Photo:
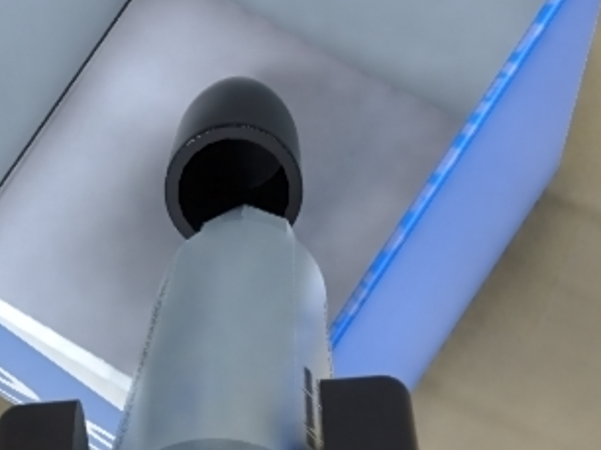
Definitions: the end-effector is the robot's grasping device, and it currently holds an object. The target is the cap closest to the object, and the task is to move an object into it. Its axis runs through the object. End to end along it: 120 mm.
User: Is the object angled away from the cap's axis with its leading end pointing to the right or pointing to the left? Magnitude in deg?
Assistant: 1 degree right
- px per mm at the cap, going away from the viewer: 6.1
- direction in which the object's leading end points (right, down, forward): [0.08, -0.32, 0.94]
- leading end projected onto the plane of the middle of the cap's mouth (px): (250, 189)
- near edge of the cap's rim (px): (237, 137)
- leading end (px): (247, 262)
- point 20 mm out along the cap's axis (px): (230, 232)
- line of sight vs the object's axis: 13 degrees
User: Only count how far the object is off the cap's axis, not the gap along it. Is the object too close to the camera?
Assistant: Yes.
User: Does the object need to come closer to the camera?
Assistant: No.
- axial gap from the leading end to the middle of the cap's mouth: 3.53 cm
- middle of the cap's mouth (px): (233, 193)
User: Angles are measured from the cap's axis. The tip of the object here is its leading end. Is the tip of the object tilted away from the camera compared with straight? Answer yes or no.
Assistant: yes
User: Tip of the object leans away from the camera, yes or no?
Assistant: Yes
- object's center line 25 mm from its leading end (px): (242, 306)
